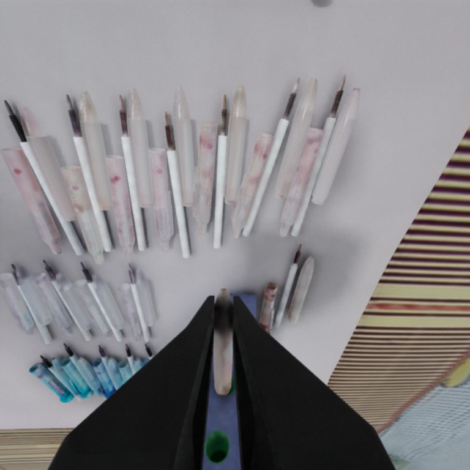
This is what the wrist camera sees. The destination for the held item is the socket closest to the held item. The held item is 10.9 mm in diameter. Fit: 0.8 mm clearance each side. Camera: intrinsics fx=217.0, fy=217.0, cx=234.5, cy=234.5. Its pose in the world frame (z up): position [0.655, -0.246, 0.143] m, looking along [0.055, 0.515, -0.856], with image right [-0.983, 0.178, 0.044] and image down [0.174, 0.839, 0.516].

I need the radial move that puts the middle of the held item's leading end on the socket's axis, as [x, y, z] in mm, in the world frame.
[-1.9, 0.4, -3.1]
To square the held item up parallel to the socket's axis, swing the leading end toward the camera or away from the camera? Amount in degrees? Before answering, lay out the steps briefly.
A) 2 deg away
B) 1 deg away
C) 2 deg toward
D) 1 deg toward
Leading end at (222, 388)
50 mm back along its center line: (223, 339)
If it were straight, that would be at (220, 342)
The difference has a component of 2.8 px away from the camera
At about 1.73 px/mm, that's 2.8 / 1.73 = 1.6 mm
Its rear end leans asin(1.6 / 50) = 2° that way, so its leading end points toward the camera
Answer: A
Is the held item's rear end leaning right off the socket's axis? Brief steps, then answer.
Leading end at (222, 388)
50 mm back along its center line: (223, 339)
If it were straight, that would be at (220, 342)
The difference has a component of 2.5 px right
At about 1.86 px/mm, that's 2.5 / 1.86 = 1.3 mm
Its rear end leans asin(1.3 / 50) = 1° that way, so its leading end points left
Answer: yes
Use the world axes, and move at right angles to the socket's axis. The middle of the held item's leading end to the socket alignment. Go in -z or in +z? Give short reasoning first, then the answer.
Move right ≈ 2.0 mm, along [-0.98, 0.19, -0.04]
Move away from the camera ≈ 3.0 mm, along [0.04, -0.01, -1.00]
z: 2.0 × -0.04 + 3.0 × -1.0 = -3.1 mm
Answer: -z
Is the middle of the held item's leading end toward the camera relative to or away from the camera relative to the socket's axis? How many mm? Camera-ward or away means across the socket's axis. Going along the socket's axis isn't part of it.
toward, 3.0 mm
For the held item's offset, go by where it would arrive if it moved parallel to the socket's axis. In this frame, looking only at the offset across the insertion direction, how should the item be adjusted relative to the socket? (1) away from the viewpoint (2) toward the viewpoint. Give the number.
1
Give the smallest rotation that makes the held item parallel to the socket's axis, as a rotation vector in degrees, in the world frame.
[-2, 0, 1]
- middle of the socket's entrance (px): (225, 384)
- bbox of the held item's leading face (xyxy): [215, 380, 229, 396]
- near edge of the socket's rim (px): (226, 395)
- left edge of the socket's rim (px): (216, 385)
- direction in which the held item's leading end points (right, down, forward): [-0.03, 0.87, 0.49]
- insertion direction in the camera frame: [-0.01, 0.86, 0.52]
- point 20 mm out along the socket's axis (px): (225, 368)
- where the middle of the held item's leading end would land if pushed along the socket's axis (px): (222, 389)
